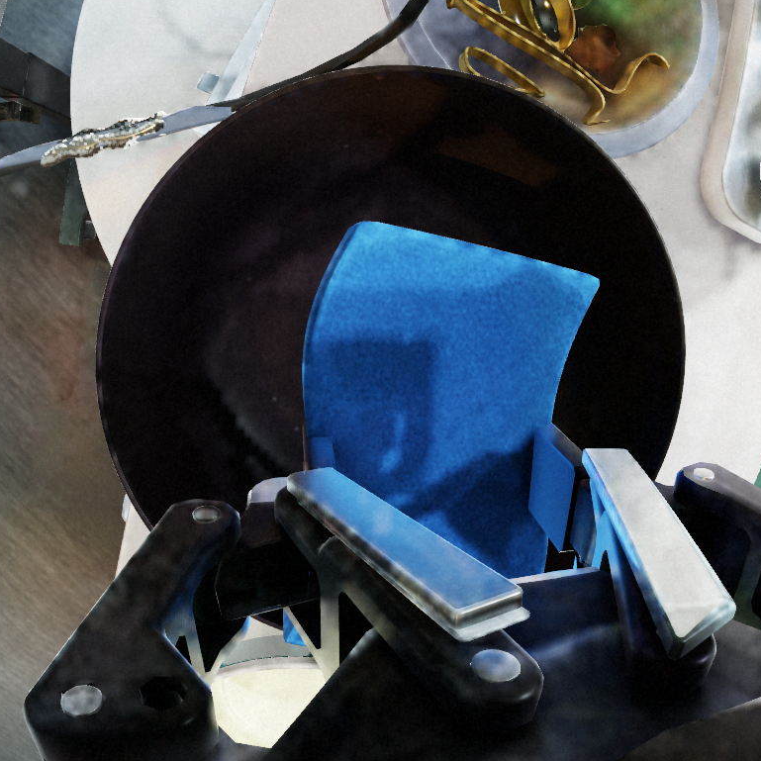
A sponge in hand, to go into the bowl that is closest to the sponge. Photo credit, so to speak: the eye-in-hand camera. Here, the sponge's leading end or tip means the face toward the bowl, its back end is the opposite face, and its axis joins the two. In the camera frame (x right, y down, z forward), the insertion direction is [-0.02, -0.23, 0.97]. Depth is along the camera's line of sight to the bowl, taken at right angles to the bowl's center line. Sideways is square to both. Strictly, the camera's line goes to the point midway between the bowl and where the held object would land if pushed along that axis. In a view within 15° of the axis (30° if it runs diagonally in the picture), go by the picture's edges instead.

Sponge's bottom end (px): (423, 451)
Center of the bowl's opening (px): (409, 387)
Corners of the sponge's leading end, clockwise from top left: (316, 221), (573, 257), (501, 627), (277, 622)
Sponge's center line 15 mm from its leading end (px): (437, 470)
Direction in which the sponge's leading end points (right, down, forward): [-0.07, -0.21, 0.98]
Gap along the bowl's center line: 3.2 mm
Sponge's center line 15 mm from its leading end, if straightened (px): (433, 471)
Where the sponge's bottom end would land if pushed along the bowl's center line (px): (421, 447)
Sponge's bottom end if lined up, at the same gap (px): (411, 390)
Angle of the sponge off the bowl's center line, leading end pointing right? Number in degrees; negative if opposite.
-3.2
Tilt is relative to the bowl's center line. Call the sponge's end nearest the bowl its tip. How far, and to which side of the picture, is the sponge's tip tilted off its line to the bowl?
3.2° to the left
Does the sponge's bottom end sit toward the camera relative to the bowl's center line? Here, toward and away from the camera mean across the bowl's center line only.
No
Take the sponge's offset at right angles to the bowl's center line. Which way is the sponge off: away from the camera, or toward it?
away
